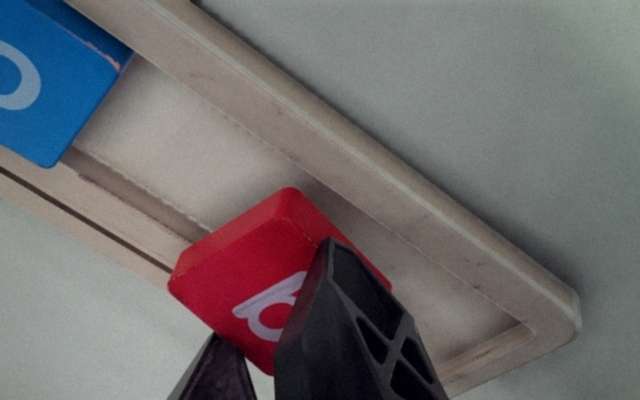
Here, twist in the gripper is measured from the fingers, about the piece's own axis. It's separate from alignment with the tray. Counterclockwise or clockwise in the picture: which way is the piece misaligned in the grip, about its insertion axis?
clockwise
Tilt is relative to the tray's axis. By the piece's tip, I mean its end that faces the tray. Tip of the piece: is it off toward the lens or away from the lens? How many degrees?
Away from the lens, 7°
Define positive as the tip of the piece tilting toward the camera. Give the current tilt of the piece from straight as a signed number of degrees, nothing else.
-7
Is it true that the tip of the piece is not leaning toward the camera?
Yes
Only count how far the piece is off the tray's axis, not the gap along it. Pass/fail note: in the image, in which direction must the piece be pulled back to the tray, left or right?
Right
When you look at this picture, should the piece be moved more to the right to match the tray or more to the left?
right
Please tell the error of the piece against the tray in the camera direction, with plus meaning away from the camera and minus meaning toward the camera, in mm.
+2.7 mm
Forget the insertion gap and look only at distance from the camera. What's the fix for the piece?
Move it toward the camera.
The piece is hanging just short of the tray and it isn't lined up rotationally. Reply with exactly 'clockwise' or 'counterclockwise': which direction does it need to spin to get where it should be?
counterclockwise
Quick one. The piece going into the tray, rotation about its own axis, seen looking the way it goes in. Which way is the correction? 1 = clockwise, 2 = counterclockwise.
2
